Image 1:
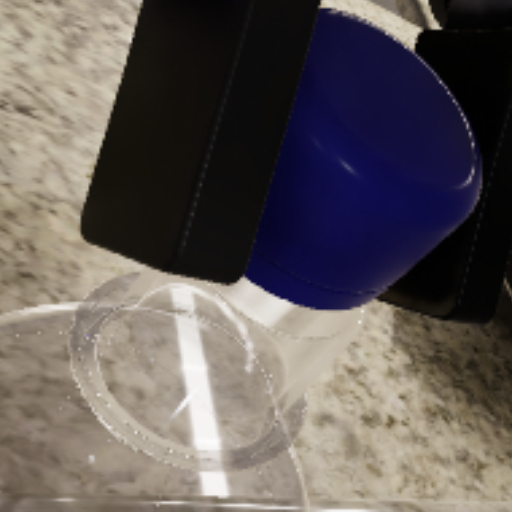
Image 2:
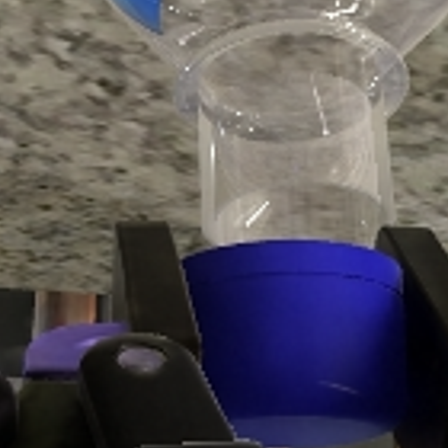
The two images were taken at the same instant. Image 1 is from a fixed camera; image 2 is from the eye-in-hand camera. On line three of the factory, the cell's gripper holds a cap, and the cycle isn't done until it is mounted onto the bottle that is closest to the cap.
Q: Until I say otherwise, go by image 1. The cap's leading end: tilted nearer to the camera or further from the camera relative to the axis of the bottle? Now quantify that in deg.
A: further, 5°
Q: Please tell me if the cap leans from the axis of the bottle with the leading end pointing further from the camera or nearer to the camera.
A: further
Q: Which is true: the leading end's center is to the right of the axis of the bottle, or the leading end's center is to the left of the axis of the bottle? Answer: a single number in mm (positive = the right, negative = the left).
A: -3.8
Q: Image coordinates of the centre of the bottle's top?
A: (280,267)
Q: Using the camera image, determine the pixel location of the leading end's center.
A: (291,202)
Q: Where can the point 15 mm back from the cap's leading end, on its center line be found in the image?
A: (369,128)
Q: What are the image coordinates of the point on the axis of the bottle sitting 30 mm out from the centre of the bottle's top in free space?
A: (423,96)
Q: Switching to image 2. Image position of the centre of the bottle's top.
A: (297,224)
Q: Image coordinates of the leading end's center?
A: (279,276)
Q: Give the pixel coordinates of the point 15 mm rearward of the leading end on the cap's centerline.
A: (285,393)
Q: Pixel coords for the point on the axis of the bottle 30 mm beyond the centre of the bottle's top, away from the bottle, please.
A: (311,445)
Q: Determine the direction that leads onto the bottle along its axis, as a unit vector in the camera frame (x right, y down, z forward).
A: [0.03, -0.88, 0.48]
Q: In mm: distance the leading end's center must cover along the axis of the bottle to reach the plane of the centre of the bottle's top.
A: 8.7 mm
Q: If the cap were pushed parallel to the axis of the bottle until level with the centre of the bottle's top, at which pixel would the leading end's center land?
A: (276,215)
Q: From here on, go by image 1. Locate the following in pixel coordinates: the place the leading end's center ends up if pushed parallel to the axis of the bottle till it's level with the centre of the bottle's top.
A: (253,249)
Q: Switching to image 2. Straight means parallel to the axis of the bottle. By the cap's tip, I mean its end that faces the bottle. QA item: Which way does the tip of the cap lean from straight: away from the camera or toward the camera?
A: The tip leans 8° toward the camera.
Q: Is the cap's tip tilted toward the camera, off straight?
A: Yes.
